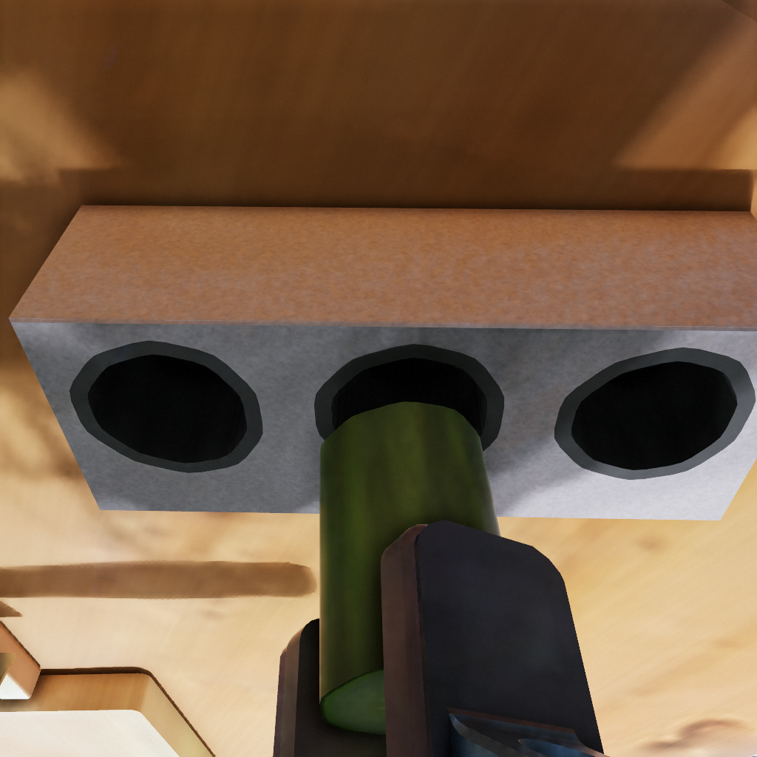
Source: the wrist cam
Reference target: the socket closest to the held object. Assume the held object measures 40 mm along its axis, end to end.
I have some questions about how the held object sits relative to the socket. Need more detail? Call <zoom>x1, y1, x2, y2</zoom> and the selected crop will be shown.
<zoom>240, 290, 560, 610</zoom>
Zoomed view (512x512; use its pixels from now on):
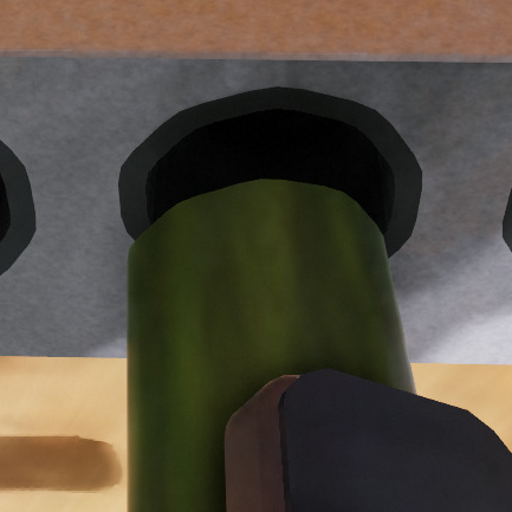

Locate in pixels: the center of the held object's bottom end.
(258, 268)

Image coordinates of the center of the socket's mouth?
(272, 202)

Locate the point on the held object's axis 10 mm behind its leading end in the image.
(266, 348)

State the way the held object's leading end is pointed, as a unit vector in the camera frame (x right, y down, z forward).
[-0.06, -0.71, 0.71]

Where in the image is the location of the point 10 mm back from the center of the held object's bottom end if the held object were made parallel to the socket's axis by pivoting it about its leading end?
(258, 347)

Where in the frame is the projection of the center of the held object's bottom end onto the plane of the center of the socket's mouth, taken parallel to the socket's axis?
(257, 202)

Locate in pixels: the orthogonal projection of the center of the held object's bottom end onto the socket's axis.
(273, 268)

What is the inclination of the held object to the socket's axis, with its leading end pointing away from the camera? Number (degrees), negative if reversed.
-1.3
